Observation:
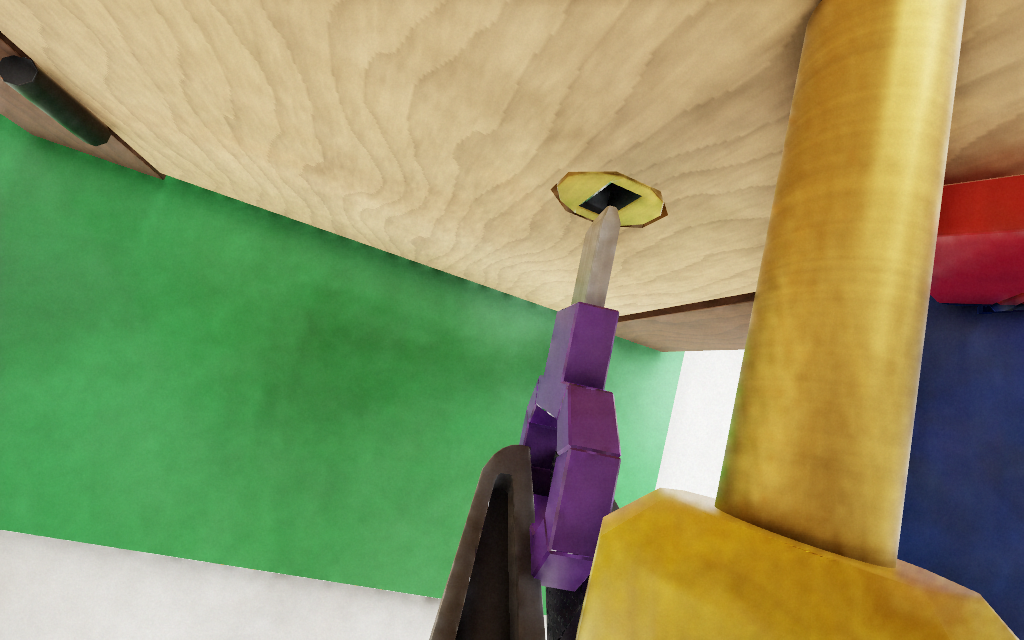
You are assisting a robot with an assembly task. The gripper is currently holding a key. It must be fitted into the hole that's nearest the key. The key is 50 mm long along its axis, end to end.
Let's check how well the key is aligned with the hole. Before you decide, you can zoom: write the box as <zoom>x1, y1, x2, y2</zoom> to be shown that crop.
<zoom>400, 50, 740, 390</zoom>
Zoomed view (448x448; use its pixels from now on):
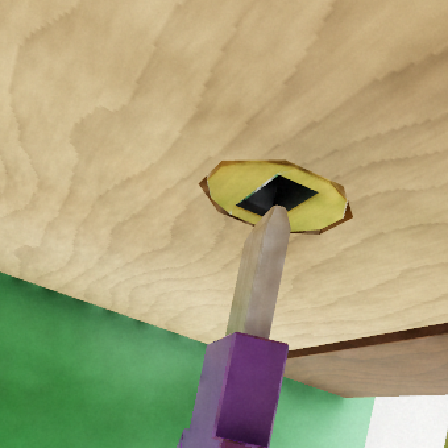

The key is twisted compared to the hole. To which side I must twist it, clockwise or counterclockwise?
Clockwise

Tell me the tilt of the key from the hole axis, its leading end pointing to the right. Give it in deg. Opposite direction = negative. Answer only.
-3

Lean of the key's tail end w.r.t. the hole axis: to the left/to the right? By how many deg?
3° right

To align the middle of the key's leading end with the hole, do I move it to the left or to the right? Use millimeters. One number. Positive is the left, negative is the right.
+0.1

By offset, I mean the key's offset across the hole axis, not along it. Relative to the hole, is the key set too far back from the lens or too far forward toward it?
Too far forward toward the lens, 8.4 mm.

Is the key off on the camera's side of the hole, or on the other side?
the camera's side

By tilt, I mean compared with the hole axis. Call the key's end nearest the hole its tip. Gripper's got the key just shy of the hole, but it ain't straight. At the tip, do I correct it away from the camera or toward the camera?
Away

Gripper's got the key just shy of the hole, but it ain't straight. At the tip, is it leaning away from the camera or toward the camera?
Toward

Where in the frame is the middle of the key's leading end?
[270, 215]

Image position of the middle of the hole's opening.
[274, 199]

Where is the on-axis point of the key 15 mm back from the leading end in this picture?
[244, 341]

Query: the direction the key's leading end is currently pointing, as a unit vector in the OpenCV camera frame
[0.21, -0.97, 0.09]

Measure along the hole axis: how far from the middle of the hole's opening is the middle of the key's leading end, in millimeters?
6.1 mm

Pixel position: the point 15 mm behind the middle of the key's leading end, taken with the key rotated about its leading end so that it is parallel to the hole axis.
[237, 338]

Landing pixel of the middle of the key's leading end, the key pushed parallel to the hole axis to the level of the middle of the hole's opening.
[283, 167]
